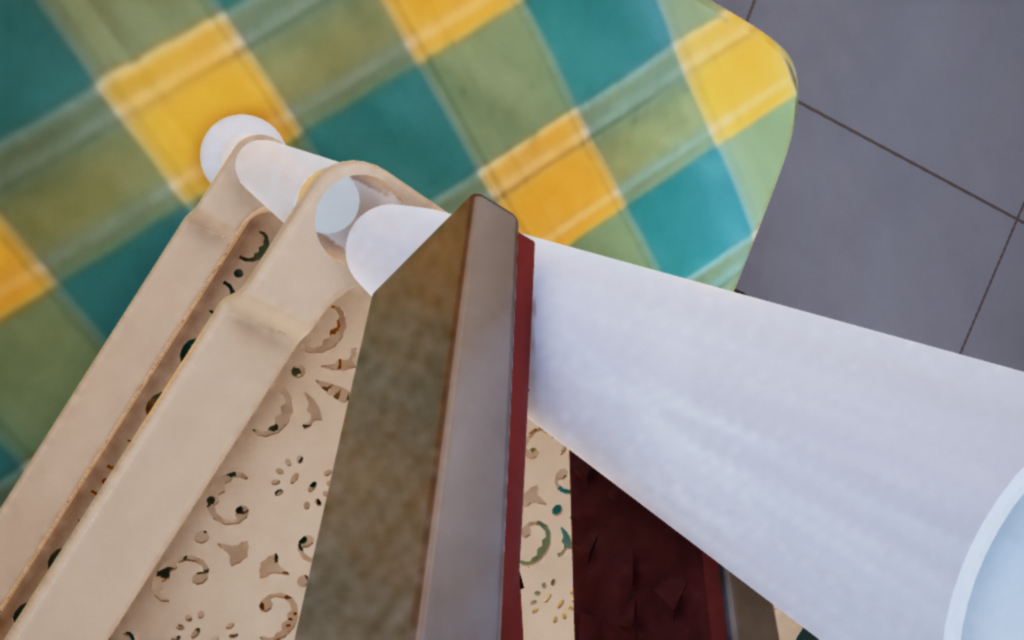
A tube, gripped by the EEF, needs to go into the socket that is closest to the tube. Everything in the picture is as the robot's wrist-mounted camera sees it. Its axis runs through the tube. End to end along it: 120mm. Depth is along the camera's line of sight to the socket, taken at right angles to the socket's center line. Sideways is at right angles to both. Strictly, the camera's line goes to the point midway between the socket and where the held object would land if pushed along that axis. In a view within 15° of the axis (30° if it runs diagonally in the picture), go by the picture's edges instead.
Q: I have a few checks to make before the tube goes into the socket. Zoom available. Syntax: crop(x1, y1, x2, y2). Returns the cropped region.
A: crop(280, 130, 510, 360)
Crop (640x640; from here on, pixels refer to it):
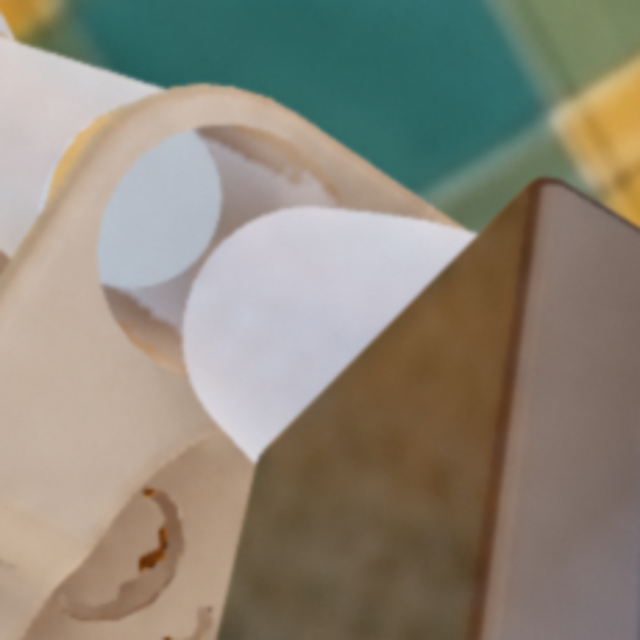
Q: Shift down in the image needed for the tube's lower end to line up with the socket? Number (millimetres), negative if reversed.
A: -1.7
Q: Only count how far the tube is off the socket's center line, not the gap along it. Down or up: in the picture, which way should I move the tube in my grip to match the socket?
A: up
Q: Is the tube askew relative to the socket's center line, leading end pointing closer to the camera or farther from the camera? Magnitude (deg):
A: farther, 1 degree
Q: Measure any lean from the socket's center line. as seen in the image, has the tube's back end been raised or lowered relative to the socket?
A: it's been raised.
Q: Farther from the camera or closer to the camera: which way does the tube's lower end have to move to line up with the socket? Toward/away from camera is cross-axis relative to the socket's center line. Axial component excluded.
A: closer
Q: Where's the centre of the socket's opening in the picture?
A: (227, 254)
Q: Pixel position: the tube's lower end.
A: (307, 333)
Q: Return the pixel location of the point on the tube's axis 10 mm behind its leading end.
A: (354, 357)
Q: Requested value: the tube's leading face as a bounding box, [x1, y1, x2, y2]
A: [180, 205, 429, 458]
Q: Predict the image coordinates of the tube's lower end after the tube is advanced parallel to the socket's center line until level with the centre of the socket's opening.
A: (257, 303)
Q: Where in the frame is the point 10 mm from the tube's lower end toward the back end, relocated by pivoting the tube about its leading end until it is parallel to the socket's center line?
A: (354, 362)
